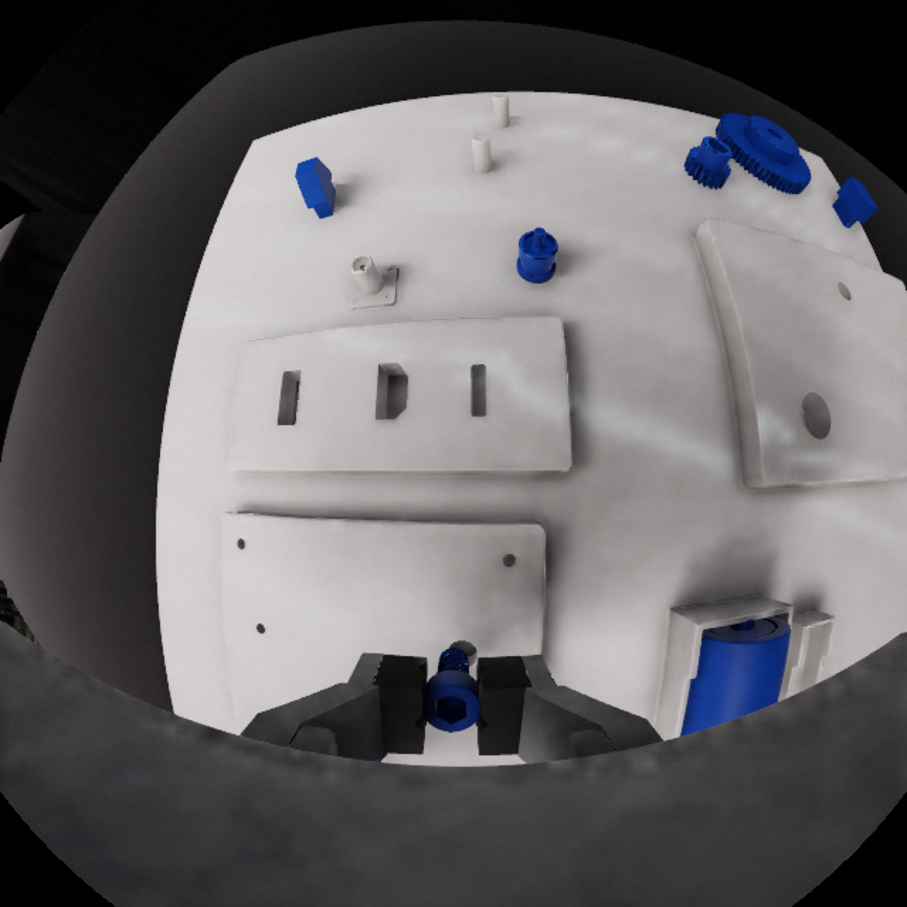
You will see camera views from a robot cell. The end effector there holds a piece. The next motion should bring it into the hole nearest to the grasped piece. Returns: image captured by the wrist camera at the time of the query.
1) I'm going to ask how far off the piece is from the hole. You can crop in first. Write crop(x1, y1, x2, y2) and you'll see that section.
crop(360, 590, 510, 740)
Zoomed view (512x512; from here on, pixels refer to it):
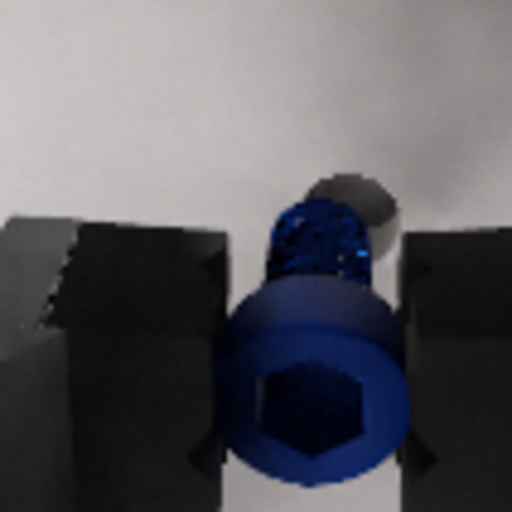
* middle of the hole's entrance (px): (349, 221)
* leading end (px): (319, 239)
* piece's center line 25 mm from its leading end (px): (312, 384)
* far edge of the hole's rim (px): (335, 264)
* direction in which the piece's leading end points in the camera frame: [0.02, 0.13, 0.99]
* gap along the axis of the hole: 9 mm
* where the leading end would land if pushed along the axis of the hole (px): (331, 204)
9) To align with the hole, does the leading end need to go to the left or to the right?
right
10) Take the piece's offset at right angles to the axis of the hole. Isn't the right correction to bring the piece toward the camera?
No
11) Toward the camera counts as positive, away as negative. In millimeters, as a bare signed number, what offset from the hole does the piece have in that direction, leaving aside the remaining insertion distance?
1
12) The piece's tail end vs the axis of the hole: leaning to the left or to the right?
right
